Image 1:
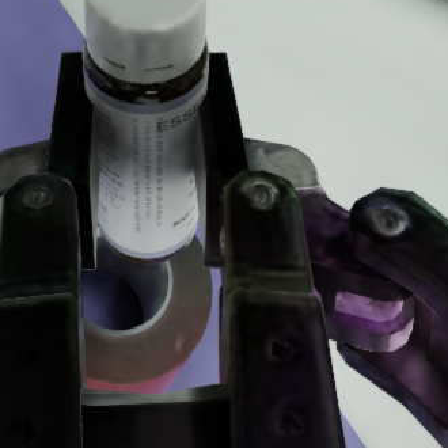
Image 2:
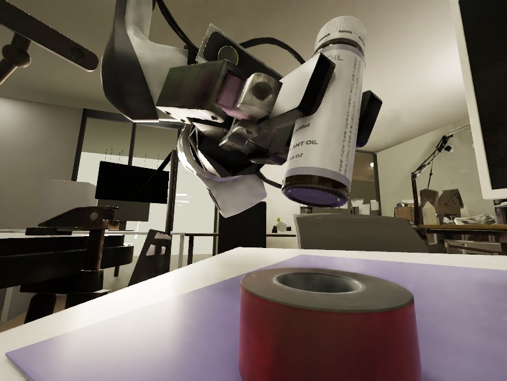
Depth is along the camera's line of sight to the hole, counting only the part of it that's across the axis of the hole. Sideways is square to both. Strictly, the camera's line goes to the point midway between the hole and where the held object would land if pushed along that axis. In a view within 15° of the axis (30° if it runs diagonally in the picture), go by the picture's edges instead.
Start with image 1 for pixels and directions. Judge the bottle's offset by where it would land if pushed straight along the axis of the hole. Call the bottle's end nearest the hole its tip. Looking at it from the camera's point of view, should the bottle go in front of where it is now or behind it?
front
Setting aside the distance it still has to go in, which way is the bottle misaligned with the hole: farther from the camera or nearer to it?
Farther
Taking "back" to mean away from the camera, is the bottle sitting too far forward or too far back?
too far back
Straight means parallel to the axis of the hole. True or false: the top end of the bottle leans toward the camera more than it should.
True
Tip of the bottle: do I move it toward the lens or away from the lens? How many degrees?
Toward the lens, 6°
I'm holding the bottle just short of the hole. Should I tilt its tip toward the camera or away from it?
Toward the camera.
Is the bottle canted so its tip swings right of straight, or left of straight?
Right
